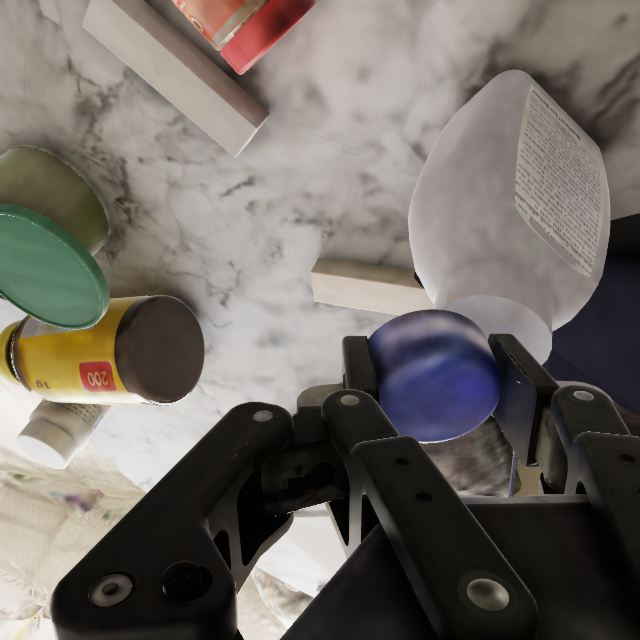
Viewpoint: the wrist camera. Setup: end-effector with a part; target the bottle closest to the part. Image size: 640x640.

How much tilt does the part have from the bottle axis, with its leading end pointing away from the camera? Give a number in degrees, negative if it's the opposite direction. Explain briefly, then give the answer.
Leading end at (423, 360)
10 mm back along its center line: (428, 384)
If it were straight, that would be at (416, 385)
The difference has a component of 2.6 px closer to the camera
At about 2.26 px/mm, that's 2.6 / 2.26 = 1.2 mm
Its rear end leans asin(1.2 / 10) = 7° that way, so its leading end points farther from the camera
So: +7
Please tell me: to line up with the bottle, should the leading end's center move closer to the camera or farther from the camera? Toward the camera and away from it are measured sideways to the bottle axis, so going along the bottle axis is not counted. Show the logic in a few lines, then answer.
Leading end at (423, 360), bottle at (486, 341)
Gap along the axis ≈ 11.3 mm
Pushed straight on, it lands at (430, 334)
Its miss has a component of 5.8 px farther from the camera
Scale that way ≈ 2.32 px/mm
Offset = 5.8 / 2.32 = 2.5 mm
So: closer
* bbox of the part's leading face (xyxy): [358, 308, 487, 405]
